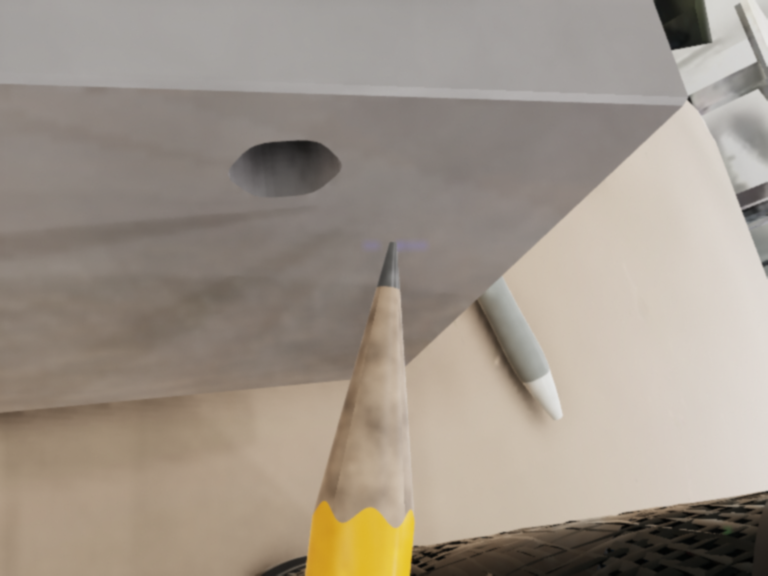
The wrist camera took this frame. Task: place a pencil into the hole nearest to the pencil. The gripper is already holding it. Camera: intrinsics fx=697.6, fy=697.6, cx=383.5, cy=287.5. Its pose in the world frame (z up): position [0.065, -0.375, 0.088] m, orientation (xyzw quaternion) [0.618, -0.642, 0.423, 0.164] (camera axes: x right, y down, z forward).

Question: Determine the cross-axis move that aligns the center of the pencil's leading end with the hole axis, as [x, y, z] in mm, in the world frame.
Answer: [0.4, 9.7, -0.8]

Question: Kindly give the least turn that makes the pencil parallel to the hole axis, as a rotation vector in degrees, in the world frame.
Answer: [1, 16, 5]

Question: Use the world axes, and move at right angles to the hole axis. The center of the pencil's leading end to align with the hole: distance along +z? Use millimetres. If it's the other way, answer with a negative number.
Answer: -1

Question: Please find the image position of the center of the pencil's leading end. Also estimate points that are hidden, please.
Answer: [393, 241]

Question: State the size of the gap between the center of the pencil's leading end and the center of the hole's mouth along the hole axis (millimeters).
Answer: 4 mm

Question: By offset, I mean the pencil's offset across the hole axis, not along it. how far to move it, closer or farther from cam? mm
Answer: closer, 7 mm

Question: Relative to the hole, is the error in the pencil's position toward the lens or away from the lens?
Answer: Away from the lens

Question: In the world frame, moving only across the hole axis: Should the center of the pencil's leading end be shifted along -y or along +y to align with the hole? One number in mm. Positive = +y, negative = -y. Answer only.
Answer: 10

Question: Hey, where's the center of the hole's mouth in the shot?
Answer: [285, 170]

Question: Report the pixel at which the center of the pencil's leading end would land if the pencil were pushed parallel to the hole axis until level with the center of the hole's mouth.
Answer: [385, 200]

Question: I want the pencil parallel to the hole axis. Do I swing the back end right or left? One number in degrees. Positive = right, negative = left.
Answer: 15

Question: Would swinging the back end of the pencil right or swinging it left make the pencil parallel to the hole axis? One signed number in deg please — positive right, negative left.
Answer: 15

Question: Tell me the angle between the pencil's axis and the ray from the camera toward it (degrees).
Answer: 73°

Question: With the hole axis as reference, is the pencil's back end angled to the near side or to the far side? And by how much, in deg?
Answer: far side, 6°

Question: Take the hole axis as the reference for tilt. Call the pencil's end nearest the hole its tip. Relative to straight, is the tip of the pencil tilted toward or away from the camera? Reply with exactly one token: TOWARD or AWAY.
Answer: TOWARD

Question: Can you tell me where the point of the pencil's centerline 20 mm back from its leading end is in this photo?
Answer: [364, 511]

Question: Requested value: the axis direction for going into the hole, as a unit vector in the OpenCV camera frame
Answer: [-0.16, -0.93, 0.34]

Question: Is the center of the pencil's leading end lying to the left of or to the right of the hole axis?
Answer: right

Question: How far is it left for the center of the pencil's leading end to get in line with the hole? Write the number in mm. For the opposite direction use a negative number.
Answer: 7

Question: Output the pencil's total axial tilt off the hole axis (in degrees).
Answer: 16°
